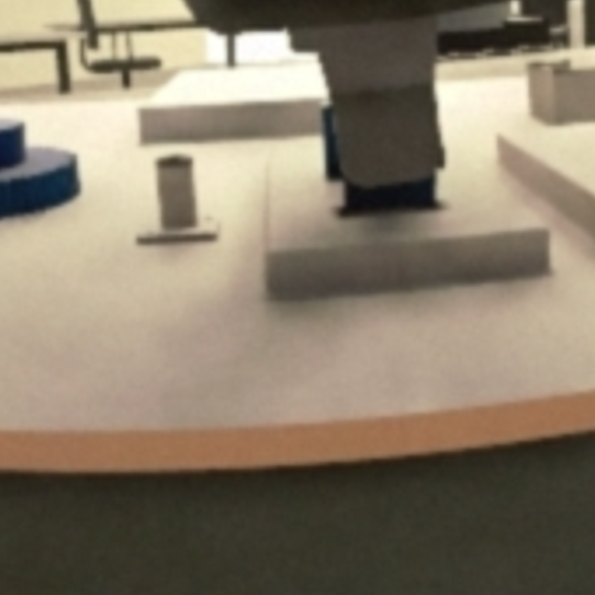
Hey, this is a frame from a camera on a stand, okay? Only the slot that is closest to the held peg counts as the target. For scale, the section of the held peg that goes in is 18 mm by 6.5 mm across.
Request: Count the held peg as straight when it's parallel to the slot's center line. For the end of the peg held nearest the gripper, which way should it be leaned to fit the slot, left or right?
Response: left
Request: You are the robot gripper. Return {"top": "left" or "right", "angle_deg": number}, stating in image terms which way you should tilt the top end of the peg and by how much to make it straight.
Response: {"top": "left", "angle_deg": 4}
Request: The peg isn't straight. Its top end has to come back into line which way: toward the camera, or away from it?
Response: away
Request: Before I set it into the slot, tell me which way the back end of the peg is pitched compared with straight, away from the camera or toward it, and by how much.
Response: Toward the camera by 11°
